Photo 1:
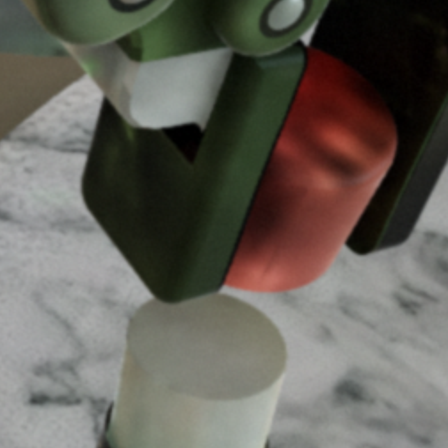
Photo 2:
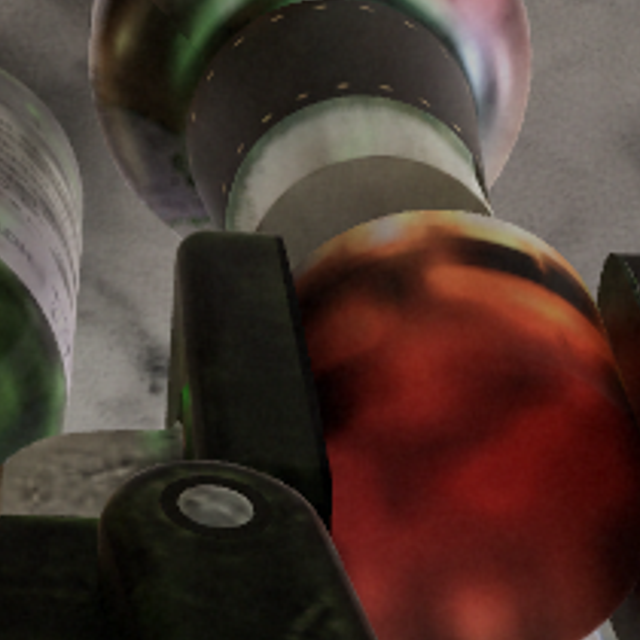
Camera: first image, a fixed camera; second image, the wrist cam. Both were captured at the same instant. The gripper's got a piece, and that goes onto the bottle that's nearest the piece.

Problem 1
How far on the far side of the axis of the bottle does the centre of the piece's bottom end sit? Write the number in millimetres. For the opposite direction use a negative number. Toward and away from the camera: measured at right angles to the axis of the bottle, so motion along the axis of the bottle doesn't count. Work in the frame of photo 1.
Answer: 1.6
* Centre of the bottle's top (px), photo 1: (207,342)
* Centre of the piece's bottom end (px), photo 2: (426,365)
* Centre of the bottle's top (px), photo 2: (376,284)
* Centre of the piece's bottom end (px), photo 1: (241,215)
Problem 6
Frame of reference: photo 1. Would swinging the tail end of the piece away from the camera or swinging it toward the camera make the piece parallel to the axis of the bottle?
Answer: Away
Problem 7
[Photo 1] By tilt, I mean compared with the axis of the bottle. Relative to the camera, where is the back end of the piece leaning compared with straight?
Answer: Toward the camera
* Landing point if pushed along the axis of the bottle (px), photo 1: (214,335)
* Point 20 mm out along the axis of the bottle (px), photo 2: (404,373)
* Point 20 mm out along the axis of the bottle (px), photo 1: (234,222)
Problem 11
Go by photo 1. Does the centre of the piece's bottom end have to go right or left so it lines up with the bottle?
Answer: Left
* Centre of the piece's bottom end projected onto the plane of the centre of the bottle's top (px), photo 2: (396,277)
